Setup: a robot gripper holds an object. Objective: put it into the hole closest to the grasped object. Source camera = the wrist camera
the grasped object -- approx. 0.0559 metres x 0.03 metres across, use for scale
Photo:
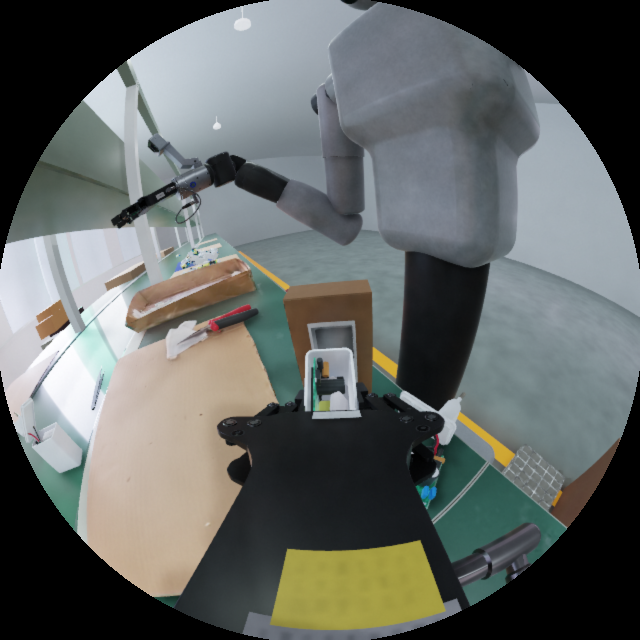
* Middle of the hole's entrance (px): [334, 356]
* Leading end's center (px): [330, 368]
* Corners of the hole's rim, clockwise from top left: [310, 327], [352, 324], [355, 380], [320, 382]
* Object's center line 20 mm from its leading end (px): [331, 393]
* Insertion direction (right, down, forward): [0.08, -0.49, 0.87]
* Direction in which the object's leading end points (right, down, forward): [-0.01, -0.76, 0.65]
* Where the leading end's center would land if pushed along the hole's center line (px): [331, 356]
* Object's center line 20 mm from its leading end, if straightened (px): [329, 388]
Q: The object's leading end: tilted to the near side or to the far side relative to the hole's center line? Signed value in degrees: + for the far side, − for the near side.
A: -20
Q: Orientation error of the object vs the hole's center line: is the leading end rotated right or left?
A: Left
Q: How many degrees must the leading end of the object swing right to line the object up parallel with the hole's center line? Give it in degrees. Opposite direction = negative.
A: 5
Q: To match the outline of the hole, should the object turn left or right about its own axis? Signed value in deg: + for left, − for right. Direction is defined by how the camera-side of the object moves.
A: 3
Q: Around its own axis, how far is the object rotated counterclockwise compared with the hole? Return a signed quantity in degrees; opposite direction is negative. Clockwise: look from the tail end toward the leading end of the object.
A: -3
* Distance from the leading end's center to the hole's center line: 3 mm
